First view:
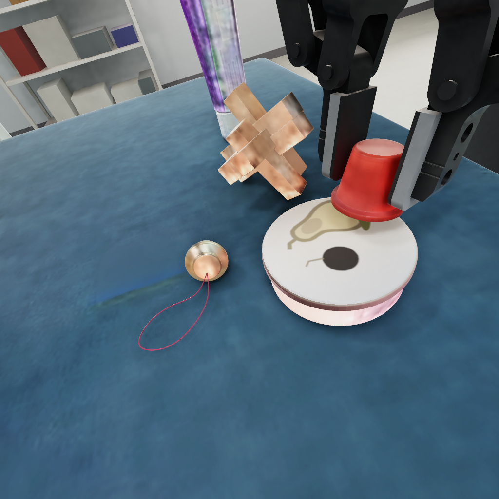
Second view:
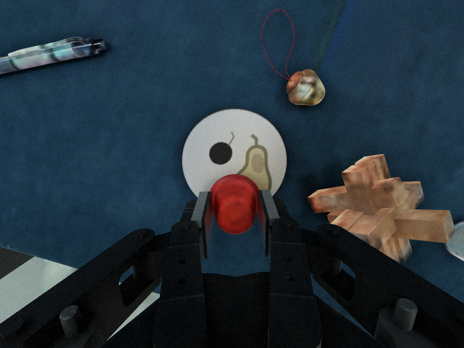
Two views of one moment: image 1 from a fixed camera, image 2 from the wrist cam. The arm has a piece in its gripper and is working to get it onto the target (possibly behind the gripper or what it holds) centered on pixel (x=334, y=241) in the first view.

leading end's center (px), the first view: [366, 201]
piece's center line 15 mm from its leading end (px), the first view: [374, 172]
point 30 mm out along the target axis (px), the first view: [335, 189]
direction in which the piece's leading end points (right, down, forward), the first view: [0.05, 0.75, 0.66]
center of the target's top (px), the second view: [234, 162]
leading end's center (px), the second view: [234, 198]
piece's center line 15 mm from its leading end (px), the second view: [235, 208]
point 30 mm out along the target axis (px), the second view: [235, 169]
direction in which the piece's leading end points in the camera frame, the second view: [0.00, -0.34, 0.94]
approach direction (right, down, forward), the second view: [-0.01, -0.18, 0.98]
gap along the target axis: 1.1 cm
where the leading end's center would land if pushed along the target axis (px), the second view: [234, 194]
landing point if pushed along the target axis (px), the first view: [364, 218]
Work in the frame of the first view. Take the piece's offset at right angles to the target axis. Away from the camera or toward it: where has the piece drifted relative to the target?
Away from it
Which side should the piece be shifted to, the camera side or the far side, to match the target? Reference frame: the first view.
The camera side, 17 mm.
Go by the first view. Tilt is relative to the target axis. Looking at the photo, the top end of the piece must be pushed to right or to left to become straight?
left
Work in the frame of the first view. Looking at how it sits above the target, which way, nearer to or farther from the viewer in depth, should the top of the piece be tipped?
Toward the viewer
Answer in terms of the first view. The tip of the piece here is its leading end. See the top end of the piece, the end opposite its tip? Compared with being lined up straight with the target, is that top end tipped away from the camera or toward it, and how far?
Away from the camera, 7 degrees.
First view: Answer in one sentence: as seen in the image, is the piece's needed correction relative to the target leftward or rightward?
Its needed correction is leftward.
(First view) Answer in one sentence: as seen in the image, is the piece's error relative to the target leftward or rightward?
Its error is rightward.
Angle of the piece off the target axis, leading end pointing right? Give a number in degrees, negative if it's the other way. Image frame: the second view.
1
